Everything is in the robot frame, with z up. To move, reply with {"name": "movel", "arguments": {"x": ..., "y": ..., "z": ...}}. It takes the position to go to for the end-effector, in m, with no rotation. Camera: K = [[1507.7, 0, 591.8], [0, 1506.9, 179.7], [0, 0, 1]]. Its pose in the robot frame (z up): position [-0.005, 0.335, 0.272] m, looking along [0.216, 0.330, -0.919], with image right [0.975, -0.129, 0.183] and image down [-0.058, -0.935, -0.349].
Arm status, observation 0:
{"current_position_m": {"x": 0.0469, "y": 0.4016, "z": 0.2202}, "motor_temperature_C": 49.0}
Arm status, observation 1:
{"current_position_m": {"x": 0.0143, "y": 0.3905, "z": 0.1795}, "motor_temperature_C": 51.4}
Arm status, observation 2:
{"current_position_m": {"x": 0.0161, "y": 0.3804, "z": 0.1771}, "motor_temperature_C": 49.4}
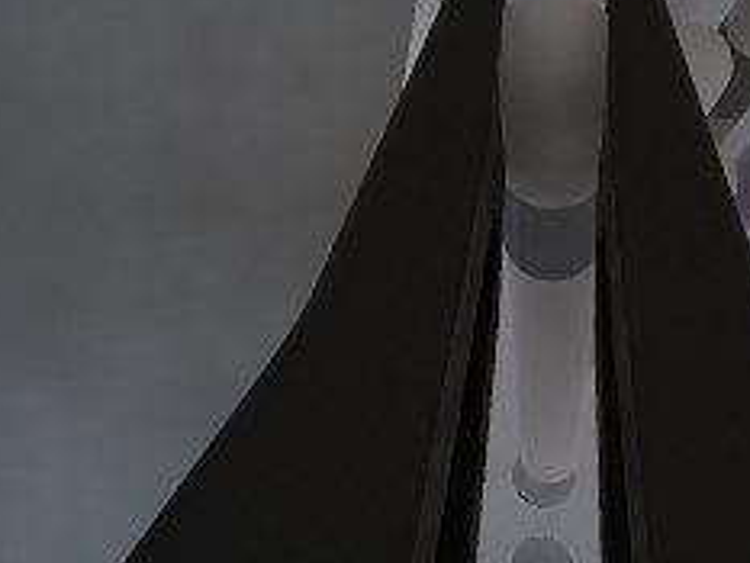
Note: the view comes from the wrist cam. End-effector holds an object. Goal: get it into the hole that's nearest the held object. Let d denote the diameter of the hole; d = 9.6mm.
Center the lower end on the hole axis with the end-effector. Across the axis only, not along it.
{"name": "movel", "arguments": {"x": 0.0161, "y": 0.3788, "z": 0.1771}}

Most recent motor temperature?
49.4 C

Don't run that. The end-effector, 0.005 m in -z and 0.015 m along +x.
{"name": "movel", "arguments": {"x": 0.0311, "y": 0.3804, "z": 0.1721}}

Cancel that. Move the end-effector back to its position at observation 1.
{"name": "movel", "arguments": {"x": 0.0143, "y": 0.3905, "z": 0.1795}}
